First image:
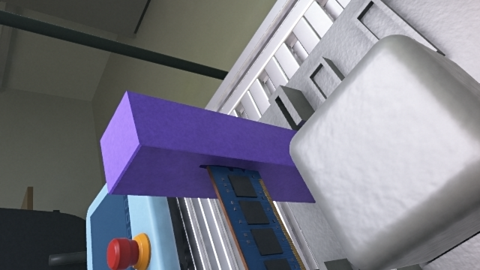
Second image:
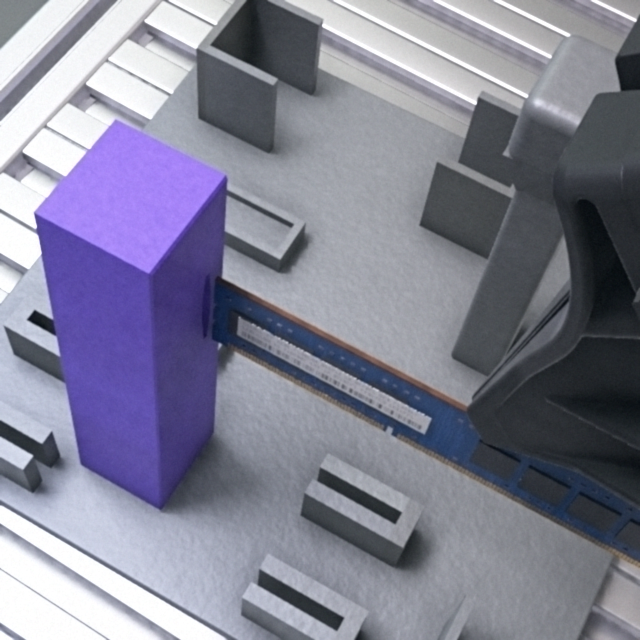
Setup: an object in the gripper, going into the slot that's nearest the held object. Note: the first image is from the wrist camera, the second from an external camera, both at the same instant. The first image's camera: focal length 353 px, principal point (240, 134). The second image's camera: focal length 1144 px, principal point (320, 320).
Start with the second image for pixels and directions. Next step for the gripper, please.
Shift the object 1 mm toward the bottom of the picture and 3 mm toward the viewer. Then slide it straight in.

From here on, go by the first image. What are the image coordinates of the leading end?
(233, 169)

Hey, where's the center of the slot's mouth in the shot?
(227, 169)

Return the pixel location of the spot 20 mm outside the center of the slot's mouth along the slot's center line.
(242, 205)

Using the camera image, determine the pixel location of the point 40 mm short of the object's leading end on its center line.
(268, 248)

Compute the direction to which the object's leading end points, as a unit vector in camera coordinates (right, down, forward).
[-0.35, -0.73, 0.59]

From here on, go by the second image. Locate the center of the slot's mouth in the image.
(206, 307)

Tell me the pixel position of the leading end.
(214, 308)

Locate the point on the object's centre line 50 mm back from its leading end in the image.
(382, 397)

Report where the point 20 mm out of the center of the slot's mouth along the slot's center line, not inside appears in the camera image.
(272, 343)

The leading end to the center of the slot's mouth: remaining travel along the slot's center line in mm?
1 mm

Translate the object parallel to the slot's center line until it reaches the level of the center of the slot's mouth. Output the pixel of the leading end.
(209, 306)

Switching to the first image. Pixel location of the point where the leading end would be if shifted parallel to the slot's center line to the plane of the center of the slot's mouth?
(232, 167)
